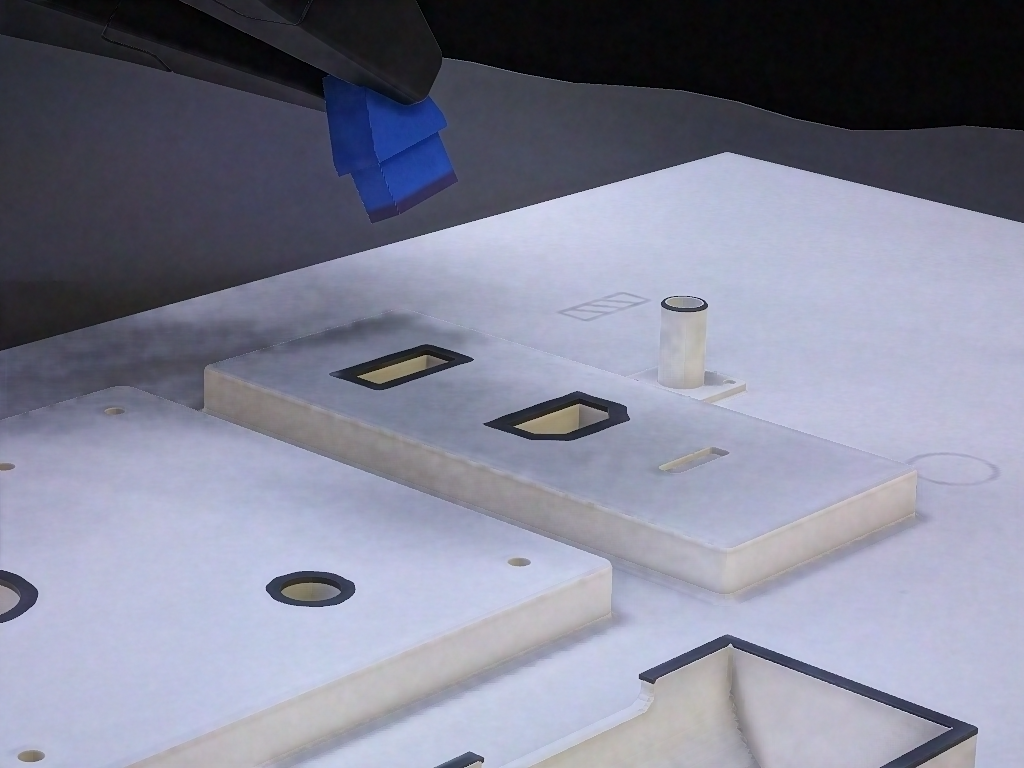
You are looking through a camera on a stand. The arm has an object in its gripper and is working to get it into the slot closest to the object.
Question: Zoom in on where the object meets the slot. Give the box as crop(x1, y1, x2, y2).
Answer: crop(280, 40, 700, 460)
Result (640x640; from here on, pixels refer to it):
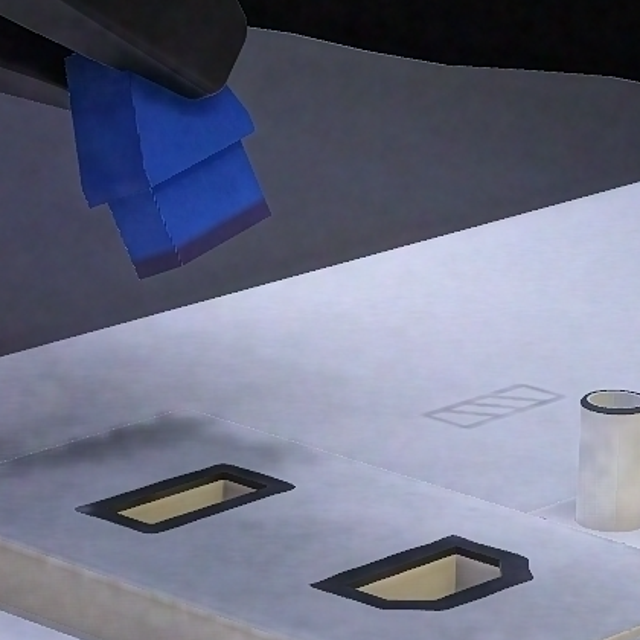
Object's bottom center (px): [206, 247]
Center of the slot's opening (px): [188, 497]
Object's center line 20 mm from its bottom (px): [137, 82]
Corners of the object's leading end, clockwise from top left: [138, 280], [229, 229], [272, 214], [182, 266]
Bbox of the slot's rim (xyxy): [103, 471, 270, 524]

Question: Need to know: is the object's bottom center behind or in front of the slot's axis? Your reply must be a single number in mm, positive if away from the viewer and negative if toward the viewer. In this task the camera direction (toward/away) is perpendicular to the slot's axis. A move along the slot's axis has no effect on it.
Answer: 4.5
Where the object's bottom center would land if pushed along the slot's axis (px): [203, 485]
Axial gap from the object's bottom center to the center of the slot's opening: 28.3 mm

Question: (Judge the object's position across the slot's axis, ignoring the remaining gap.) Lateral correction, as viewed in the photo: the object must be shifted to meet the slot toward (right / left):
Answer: Left

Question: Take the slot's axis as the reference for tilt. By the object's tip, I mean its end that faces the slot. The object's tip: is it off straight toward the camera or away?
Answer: Toward, by 9°.

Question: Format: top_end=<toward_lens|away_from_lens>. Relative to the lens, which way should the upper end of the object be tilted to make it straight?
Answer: top_end=toward_lens

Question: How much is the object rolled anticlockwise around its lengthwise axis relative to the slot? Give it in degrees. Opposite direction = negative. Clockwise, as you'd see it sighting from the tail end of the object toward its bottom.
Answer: 10
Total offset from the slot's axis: 4.9 mm
